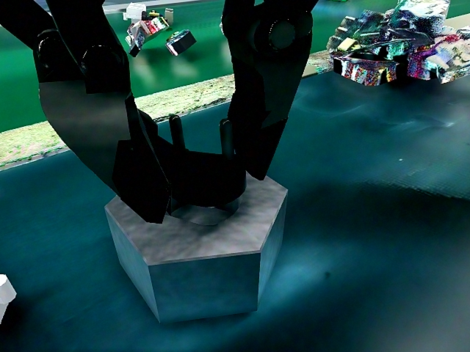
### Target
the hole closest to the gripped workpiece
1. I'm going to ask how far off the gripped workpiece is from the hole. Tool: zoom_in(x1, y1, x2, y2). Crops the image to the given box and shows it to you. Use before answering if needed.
zoom_in(80, 70, 270, 260)
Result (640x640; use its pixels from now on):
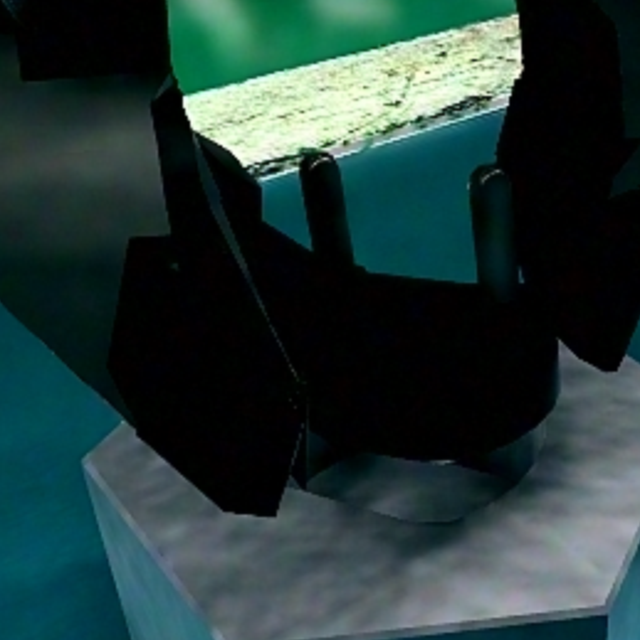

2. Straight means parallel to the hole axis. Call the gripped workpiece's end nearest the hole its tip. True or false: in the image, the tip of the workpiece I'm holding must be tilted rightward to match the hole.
False

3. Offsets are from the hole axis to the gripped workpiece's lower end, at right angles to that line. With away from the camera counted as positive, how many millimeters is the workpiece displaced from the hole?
-3 mm

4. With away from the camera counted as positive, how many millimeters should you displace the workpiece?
3 mm

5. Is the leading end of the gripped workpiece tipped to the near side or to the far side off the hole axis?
near side

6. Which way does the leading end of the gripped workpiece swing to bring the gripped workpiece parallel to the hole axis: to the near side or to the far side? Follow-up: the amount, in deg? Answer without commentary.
6 degrees to the far side
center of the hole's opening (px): (400, 427)
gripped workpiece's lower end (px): (431, 397)
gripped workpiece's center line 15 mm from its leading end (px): (415, 276)
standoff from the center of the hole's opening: 6 mm
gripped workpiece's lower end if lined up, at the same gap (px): (396, 383)
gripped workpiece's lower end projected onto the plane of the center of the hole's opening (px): (433, 441)
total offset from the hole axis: 5 mm
